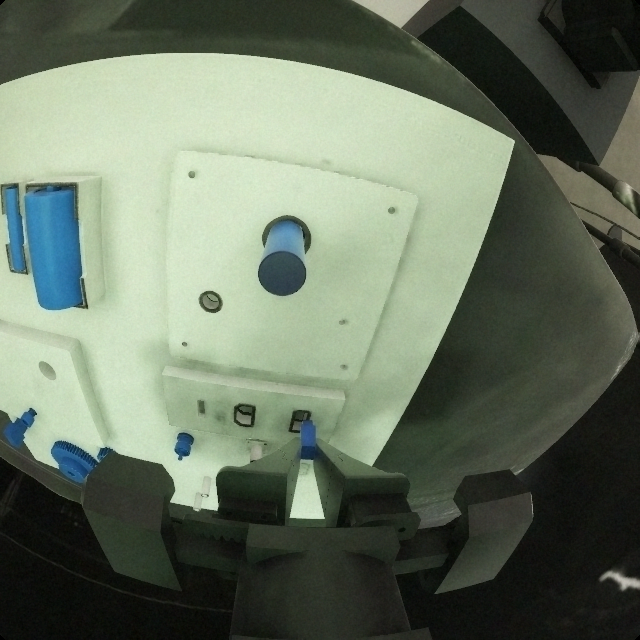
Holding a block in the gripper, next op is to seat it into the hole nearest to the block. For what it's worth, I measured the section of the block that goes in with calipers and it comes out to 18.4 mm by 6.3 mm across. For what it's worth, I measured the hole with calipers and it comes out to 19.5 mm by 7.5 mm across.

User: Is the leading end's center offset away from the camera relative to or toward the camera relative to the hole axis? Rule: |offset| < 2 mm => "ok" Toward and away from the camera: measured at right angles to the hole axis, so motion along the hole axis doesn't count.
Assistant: Away
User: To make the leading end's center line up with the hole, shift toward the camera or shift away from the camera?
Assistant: Toward
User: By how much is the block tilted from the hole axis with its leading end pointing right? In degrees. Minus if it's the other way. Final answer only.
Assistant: 0
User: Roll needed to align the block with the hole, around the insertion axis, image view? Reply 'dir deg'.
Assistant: cw 5
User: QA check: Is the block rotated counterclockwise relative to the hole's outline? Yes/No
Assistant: Yes
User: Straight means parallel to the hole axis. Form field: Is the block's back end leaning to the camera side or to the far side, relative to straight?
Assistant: The back end leans 23° to the camera side.
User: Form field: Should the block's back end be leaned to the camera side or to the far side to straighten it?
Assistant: The back end should be leaned 23° to the far side.
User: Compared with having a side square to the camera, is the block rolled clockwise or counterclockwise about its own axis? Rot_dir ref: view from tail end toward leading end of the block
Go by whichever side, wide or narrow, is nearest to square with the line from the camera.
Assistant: Clockwise
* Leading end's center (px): (306, 432)
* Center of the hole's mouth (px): (299, 422)
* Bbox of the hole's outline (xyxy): [291, 411, 308, 431]
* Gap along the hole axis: 4.5 mm
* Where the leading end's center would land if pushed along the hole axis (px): (306, 426)
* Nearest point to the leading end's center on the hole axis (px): (299, 427)
